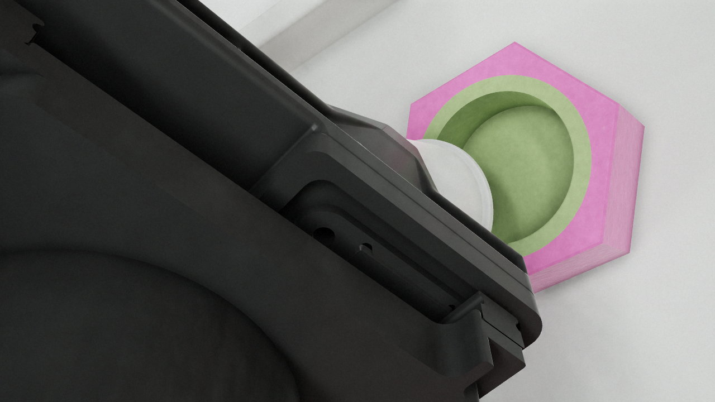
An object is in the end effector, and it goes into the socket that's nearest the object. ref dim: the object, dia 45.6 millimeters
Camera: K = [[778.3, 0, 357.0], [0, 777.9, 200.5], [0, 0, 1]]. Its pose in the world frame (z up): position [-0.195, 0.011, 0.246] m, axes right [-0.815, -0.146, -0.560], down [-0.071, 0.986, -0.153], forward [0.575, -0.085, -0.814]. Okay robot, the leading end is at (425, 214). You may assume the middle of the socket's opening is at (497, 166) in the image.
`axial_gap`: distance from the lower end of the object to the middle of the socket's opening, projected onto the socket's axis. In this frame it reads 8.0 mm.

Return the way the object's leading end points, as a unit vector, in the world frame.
[0.00, -0.07, -1.00]
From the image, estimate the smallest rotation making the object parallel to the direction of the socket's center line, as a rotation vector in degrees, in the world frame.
[4, 0, 0]
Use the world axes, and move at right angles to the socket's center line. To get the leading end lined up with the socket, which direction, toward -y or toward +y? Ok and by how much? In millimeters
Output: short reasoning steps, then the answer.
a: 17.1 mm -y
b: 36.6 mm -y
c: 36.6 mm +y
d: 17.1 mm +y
Move toward the bottom of the picture ≈ -20.9 mm, along [0.24, 0.97, 0.00]
Move away from the viewer ≈ -13.1 mm, along [0.97, -0.24, 0.00]
y: -20.9 × 0.97 + -13.1 × -0.24 = -17.1 mm
Answer: a
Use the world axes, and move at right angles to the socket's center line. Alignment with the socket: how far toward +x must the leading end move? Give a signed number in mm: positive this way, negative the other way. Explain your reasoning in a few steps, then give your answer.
Move toward the bottom of the picture ≈ -20.9 mm, along [0.24, 0.97, 0.00]
Move away from the viewer ≈ -13.1 mm, along [0.97, -0.24, 0.00]
x: -20.9 × 0.24 + -13.1 × 0.97 = -17.7 mm
Answer: -17.7
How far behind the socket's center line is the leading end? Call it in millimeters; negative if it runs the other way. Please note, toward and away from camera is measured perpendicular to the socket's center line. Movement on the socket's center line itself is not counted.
13.1
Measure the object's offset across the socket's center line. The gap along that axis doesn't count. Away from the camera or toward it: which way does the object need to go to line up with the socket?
toward
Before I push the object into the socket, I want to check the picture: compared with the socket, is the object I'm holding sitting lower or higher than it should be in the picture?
lower
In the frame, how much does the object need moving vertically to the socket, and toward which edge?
20.9 mm, toward the top edge
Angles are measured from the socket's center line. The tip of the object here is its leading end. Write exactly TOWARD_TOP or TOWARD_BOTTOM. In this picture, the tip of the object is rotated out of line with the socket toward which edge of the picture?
TOWARD_TOP
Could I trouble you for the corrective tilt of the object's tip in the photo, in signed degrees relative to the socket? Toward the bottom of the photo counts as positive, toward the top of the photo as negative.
+4°
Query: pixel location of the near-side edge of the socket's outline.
(568, 190)
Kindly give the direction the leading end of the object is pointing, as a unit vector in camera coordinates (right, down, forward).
[0.57, 0.08, 0.82]
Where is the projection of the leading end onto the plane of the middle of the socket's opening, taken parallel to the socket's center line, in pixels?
(437, 218)
